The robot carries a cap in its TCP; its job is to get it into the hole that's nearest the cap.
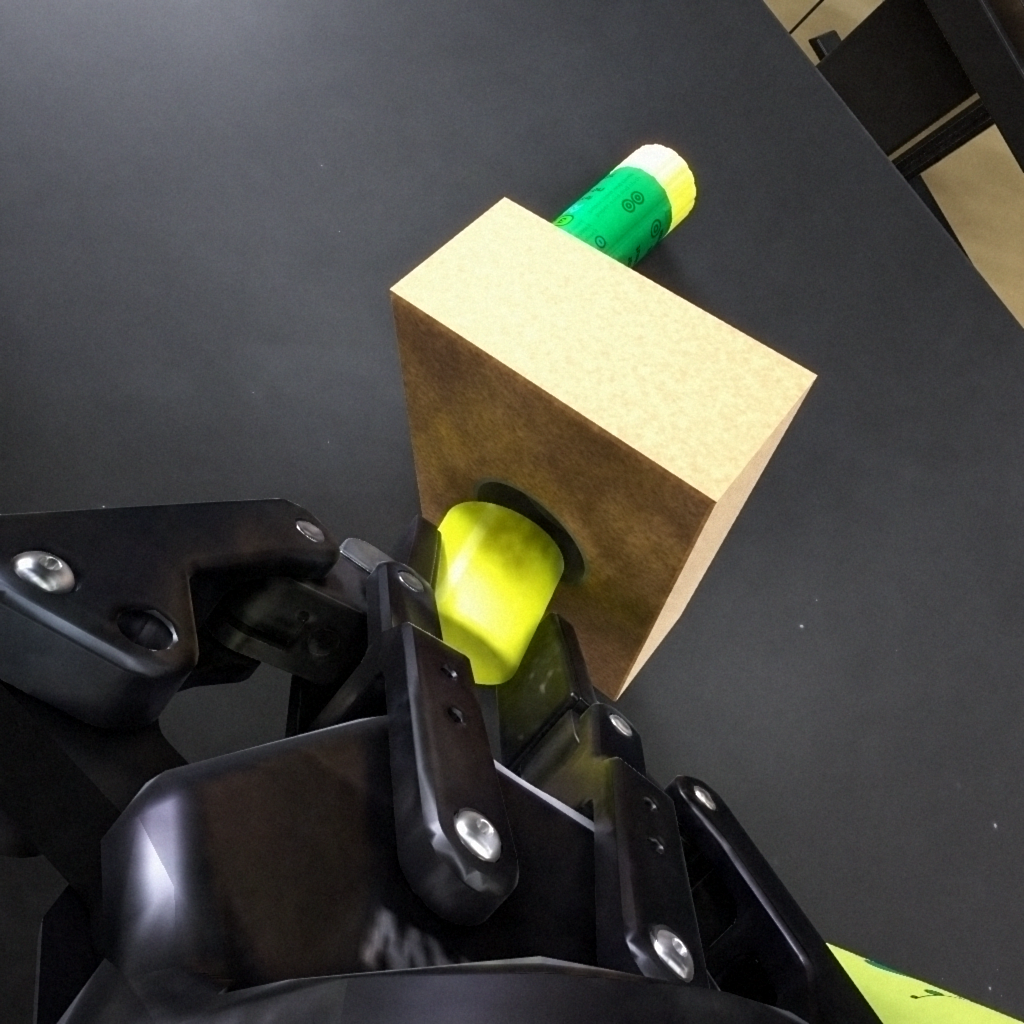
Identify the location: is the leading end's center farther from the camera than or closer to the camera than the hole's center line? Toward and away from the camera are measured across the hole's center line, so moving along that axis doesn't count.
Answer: farther

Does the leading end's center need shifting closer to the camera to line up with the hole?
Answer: yes

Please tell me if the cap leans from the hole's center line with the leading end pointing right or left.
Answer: left

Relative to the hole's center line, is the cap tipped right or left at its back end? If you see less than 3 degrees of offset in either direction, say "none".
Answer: right

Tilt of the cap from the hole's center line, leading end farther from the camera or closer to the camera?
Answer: farther

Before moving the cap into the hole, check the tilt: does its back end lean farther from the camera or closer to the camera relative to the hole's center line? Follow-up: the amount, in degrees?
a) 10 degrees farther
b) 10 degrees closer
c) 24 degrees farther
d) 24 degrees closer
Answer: b

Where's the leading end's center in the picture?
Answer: (503, 545)

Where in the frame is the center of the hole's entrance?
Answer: (529, 533)

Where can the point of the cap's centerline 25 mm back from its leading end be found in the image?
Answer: (458, 631)

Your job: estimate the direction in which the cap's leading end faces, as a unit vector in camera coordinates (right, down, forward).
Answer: [0.40, -0.74, 0.55]

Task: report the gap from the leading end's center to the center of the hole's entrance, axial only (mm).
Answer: 4.4 mm

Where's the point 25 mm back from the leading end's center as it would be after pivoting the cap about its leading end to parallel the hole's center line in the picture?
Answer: (433, 621)

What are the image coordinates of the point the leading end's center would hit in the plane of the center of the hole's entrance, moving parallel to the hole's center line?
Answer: (515, 532)
